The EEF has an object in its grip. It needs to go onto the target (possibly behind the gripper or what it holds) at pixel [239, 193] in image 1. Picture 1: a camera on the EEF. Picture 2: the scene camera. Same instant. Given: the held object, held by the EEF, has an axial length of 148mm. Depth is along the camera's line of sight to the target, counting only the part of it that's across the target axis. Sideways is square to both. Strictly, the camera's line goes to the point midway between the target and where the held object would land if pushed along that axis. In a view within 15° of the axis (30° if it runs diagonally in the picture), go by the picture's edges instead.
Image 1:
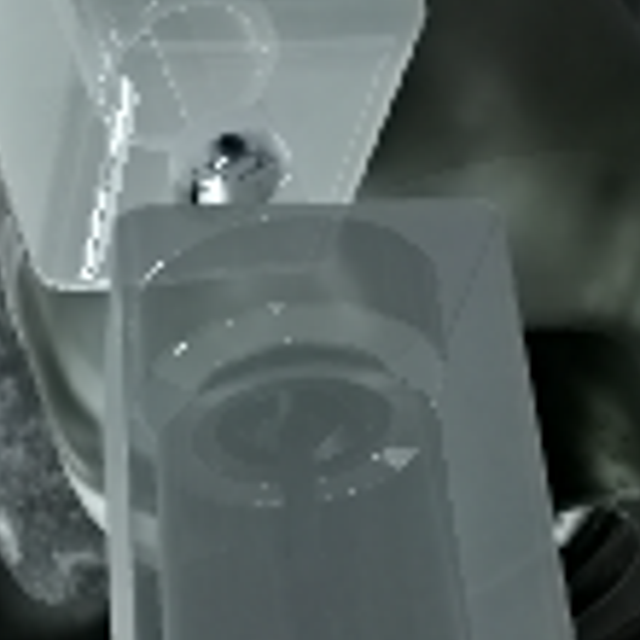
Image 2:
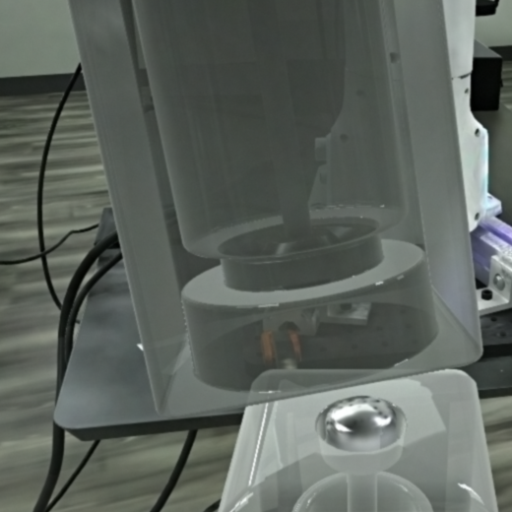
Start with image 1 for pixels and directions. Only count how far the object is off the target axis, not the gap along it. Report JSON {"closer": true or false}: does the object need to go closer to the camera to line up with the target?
{"closer": true}
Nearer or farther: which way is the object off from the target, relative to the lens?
Farther
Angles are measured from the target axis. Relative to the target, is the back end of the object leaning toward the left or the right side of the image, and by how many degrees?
Toward the left side, 14 degrees
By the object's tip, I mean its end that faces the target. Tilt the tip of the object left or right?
Left
